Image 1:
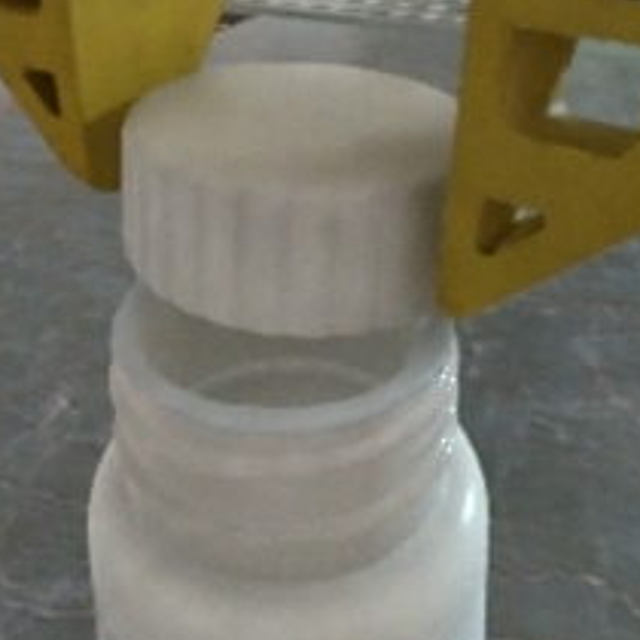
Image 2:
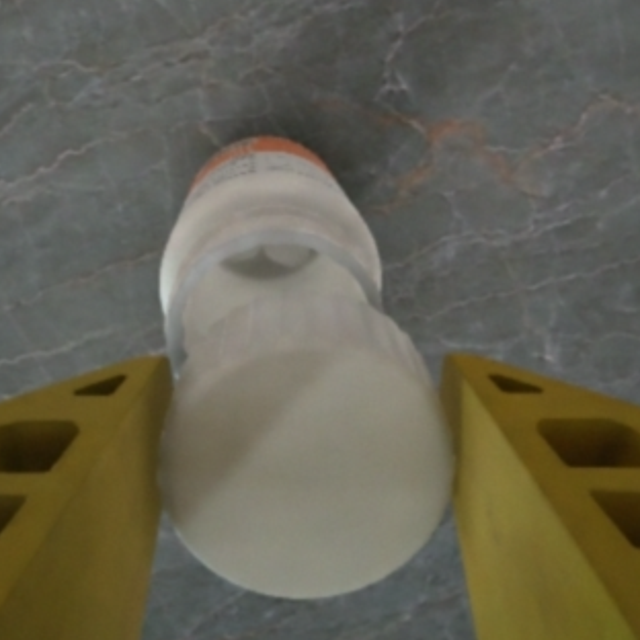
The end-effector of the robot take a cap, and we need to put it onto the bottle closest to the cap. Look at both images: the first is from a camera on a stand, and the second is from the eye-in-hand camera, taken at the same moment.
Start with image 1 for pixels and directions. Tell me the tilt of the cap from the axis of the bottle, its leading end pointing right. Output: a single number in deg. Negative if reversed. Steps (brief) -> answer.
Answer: Leading end at (301, 230)
10 mm back along its center line: (304, 152)
If it were straight, that would be at (299, 152)
The difference has a component of 4.3 px right
At about 8.56 px/mm, that's 4.3 / 8.56 = 0.5 mm
Its back end leans asin(0.5 / 10) = 3° that way, so its leading end points left
=> -3
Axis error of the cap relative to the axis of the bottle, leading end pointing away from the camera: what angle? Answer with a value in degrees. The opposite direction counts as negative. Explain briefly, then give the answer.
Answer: If it were straight, the cap would be seen about 62° from end-on
It's seen about 61° from end-on
Its back end leans 62 - 61 = 1° closer to the camera, so its leading end points farther from the camera
=> +1
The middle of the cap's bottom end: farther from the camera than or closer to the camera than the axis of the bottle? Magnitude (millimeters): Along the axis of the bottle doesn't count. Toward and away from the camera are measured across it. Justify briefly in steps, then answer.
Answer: Image 1: leading end at (301, 230), bottle at (282, 308)
Image 2: leading end at (303, 410), bottle at (277, 336)
Let g be the gap along the axis, d the offset away from image 1's camera, and s the offset to the right in image 1
s ≈ 2.3 mm
In image 1 it looks 8.8 mm out along the axis: 0.84 g + 0.54 d - 0.01 s = 8.8
In image 2 it looks 11.9 mm out along the axis: 0.45 g + 0.8 d + 0.39 s = 11.9
Solving: g = 2.6 mm, d = 12.3 mm
=> farther, 12.3 mm
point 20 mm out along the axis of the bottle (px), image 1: (278, 131)
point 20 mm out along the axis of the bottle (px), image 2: (283, 408)
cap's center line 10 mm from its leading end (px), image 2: (305, 452)
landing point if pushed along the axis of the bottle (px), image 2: (302, 401)
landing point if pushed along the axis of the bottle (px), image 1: (301, 250)
